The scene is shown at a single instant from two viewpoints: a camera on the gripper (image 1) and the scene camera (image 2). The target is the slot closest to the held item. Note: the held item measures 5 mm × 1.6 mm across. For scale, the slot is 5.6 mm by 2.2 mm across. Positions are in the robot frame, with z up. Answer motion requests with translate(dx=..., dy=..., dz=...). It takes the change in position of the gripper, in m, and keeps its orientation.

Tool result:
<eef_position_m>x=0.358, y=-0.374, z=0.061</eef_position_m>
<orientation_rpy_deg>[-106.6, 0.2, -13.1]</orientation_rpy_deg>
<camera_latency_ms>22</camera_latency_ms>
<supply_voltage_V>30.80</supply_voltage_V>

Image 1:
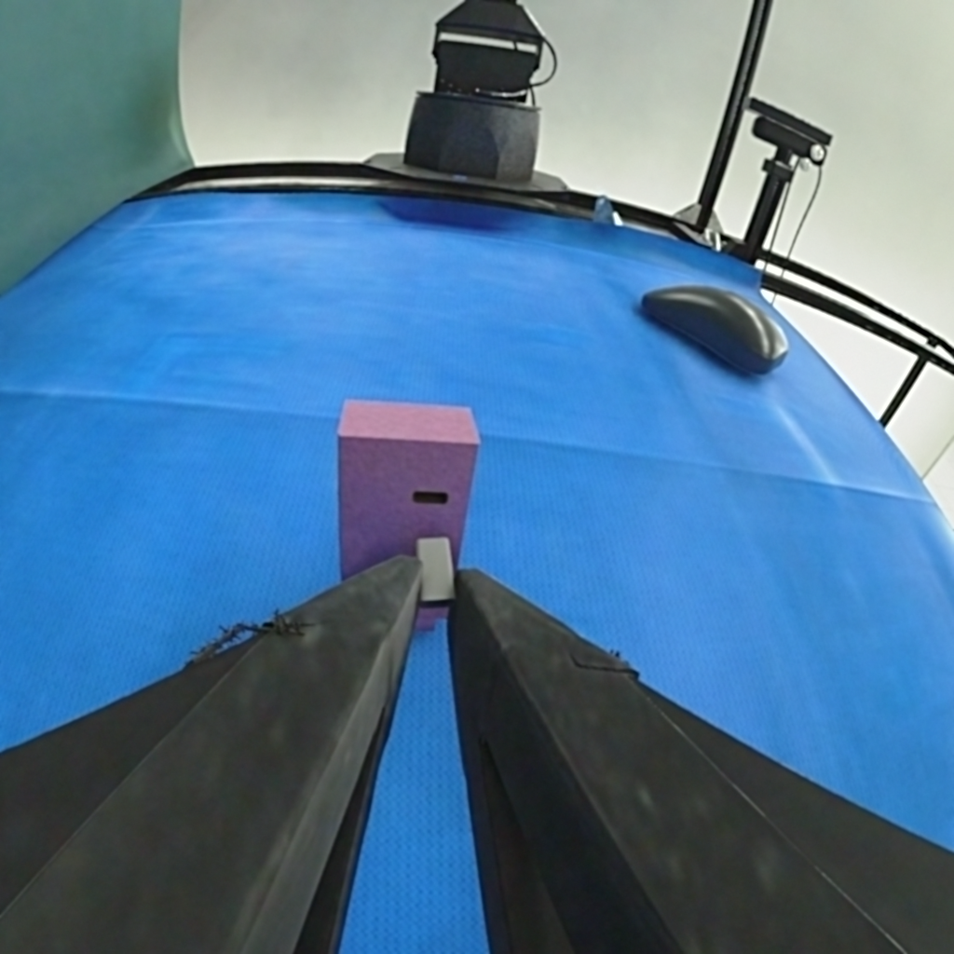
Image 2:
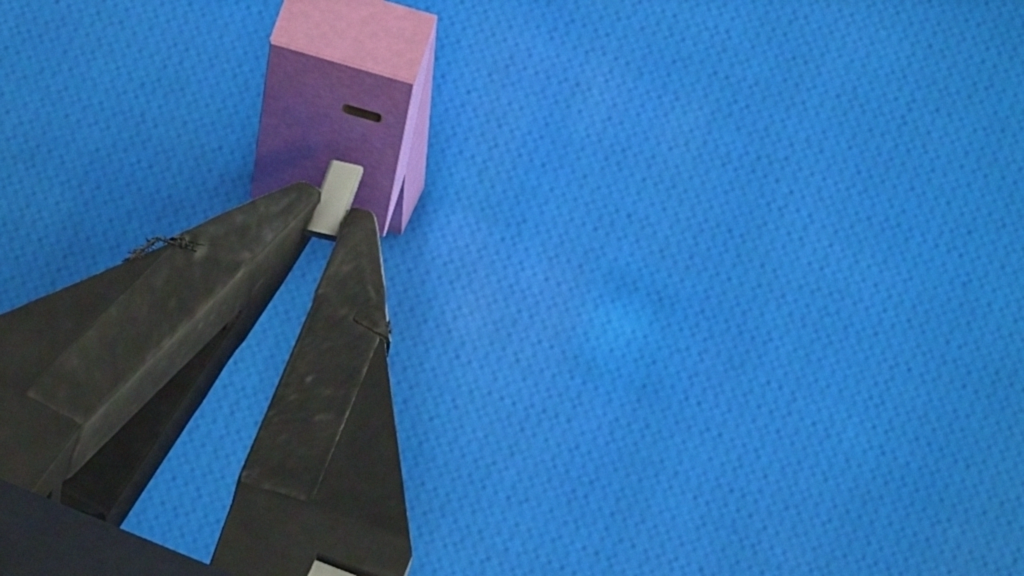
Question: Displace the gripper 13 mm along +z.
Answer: translate(dx=0.000, dy=0.000, dz=0.013)
